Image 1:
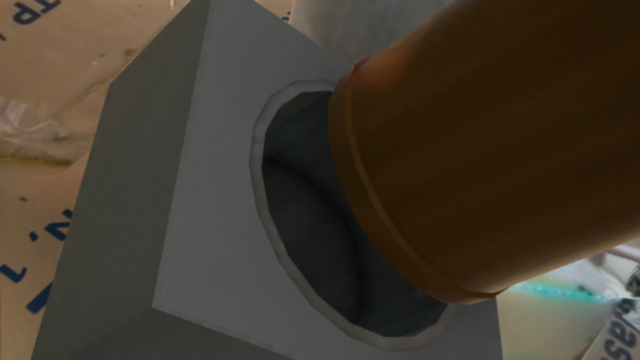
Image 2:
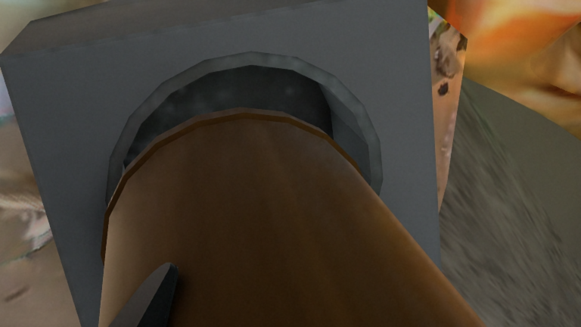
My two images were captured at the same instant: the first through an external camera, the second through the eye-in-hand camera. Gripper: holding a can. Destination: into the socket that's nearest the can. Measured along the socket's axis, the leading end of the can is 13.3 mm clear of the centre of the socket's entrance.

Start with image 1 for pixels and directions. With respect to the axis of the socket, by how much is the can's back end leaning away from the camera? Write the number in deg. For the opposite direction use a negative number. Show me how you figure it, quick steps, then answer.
Leading end at (419, 180)
50 mm back along its center line: (588, 90)
If it were straight, that would be at (586, 89)
The difference has a component of 1.3 px further from the camera
At about 1.42 px/mm, that's 1.3 / 1.42 = 0.9 mm
Its back end leans asin(0.9 / 50) = 1° that way, so its leading end points nearer to the camera
So: 1
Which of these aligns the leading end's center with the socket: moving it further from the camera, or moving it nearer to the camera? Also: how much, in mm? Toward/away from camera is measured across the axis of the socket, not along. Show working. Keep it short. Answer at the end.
Image 1: leading end at (419, 180), socket at (368, 206)
Image 2: leading end at (239, 230), socket at (250, 189)
Let g be the gap along the axis, d the offset away from image 1's camera, and s the offset downward in image 1
s ≈ 0.5 mm
In image 1 it looks 15.4 mm out along the axis: 0.81 g + 0.59 d = 15.4
In image 2 it looks -7.2 mm across the axis (right is positive): -0.86 d - 0.5 s = -7.2
Solving: g = 13.1 mm, d = 8.1 mm
So: Nearer, 8.1 mm
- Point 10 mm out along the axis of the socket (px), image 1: (395, 192)
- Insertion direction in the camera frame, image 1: [-0.66, 0.41, 0.62]
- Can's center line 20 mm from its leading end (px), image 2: (250, 267)
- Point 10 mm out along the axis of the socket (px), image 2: (256, 203)
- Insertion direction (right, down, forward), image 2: [-0.23, -0.35, 0.91]
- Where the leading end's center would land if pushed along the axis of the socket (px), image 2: (232, 210)
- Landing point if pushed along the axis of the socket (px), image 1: (384, 200)
